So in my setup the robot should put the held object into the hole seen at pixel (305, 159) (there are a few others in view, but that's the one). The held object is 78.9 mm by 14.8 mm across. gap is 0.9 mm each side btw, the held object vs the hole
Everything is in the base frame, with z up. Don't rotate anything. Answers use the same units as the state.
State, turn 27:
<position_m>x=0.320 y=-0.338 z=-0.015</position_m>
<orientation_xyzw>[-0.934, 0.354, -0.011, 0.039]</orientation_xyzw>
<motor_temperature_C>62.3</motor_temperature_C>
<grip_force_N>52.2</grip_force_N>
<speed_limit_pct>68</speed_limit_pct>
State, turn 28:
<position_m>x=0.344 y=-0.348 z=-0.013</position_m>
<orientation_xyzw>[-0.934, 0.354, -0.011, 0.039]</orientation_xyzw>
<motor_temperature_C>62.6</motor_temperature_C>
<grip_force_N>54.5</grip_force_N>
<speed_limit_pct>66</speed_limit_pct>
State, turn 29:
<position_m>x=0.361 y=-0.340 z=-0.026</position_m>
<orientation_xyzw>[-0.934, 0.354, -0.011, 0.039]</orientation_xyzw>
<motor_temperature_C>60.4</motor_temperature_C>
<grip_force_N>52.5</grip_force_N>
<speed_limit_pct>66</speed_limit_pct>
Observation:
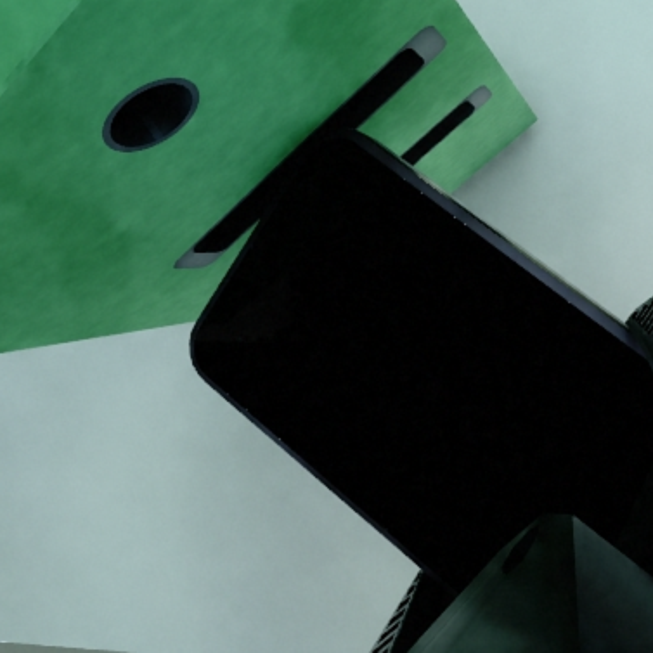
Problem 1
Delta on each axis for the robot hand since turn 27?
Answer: x=0.041 y=-0.002 z=-0.011
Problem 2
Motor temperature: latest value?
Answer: 60.4 C
